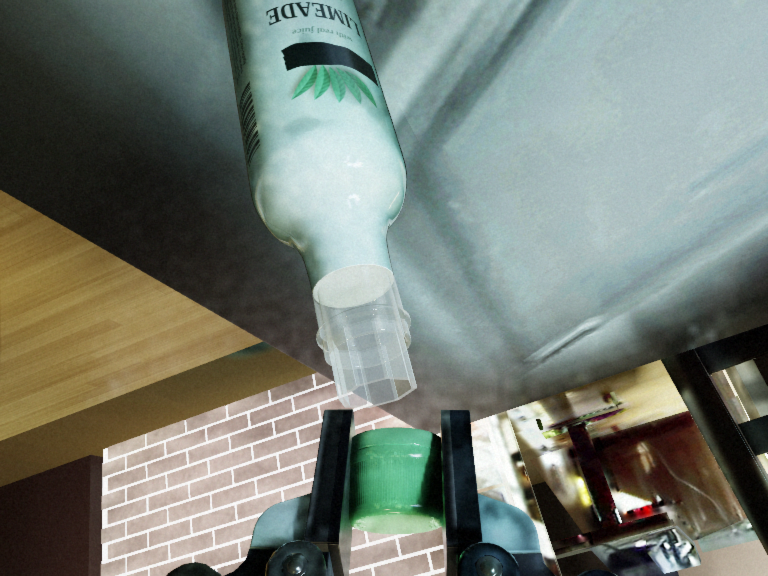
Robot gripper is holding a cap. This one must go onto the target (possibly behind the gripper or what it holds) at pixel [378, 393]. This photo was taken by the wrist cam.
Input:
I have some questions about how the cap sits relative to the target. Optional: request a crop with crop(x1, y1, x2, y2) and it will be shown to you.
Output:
crop(290, 330, 500, 540)
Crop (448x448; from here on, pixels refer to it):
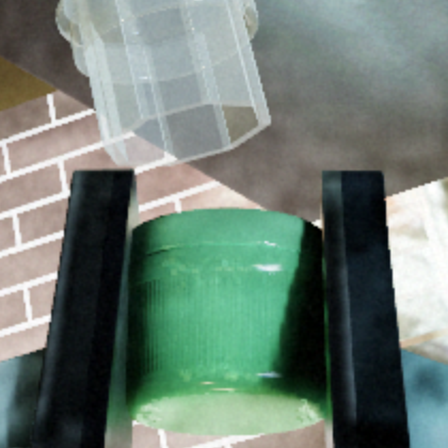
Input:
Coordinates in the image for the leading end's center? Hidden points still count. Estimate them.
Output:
(226,243)
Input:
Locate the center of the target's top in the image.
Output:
(188,134)
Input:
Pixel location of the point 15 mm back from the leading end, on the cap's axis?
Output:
(227,371)
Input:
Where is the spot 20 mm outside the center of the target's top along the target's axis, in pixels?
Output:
(227,302)
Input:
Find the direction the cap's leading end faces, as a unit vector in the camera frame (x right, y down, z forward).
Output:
[0.00, -0.83, 0.55]
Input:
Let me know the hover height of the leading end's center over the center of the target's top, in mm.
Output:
11.3 mm
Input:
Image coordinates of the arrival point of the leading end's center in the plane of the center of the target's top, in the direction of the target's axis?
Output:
(205,155)
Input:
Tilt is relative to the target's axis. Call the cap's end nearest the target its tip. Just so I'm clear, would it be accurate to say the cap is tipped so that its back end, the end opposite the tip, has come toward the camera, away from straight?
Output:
Yes
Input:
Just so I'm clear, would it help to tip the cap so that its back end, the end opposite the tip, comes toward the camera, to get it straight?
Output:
No
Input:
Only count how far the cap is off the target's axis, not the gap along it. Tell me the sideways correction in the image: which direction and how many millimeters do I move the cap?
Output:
Left, 1.4 mm
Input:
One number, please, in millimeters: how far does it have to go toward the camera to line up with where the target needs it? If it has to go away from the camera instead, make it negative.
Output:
+9.2 mm
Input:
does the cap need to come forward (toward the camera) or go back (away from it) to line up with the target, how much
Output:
forward, 9.2 mm
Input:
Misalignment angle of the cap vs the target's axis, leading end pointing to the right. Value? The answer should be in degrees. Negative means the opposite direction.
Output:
13
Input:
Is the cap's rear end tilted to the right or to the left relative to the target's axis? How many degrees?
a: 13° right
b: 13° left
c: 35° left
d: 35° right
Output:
b
